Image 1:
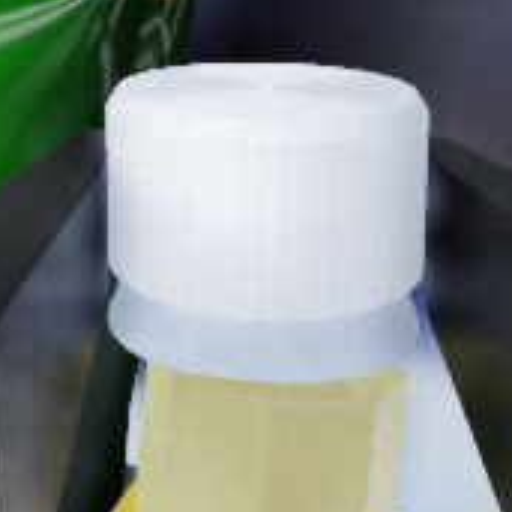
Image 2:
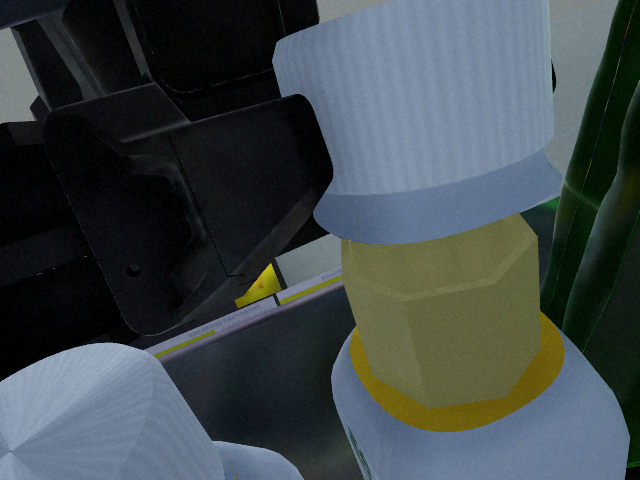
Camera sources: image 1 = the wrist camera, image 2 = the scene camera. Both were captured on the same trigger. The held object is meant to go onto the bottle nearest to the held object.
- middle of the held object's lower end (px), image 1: [261, 303]
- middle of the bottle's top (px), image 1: [275, 352]
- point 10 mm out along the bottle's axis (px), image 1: [283, 271]
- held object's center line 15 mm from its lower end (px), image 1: [263, 181]
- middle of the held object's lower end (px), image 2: [425, 190]
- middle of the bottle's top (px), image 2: [428, 237]
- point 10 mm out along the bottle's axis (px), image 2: [418, 181]
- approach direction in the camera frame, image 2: [0.27, 0.83, 0.49]
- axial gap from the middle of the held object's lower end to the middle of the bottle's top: 7 mm
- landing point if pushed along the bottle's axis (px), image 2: [431, 225]
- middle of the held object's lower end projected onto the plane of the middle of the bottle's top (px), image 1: [256, 357]
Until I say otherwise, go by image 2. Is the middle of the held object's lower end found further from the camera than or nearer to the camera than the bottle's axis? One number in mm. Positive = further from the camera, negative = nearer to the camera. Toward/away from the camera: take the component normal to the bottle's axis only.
3
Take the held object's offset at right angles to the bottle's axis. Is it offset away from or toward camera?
Away
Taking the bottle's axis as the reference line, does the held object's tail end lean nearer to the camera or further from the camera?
further
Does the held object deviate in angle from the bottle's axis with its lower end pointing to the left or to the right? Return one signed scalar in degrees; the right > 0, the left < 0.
-1
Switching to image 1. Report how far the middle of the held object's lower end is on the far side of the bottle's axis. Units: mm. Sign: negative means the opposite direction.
-3
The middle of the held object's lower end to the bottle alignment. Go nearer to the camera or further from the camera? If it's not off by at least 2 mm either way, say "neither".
further
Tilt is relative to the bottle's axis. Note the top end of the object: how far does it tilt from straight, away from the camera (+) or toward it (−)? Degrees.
-7°
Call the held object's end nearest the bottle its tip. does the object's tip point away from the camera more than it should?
yes
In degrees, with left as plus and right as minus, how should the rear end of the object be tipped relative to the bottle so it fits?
-4°
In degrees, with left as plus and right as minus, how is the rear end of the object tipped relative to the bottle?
+4°
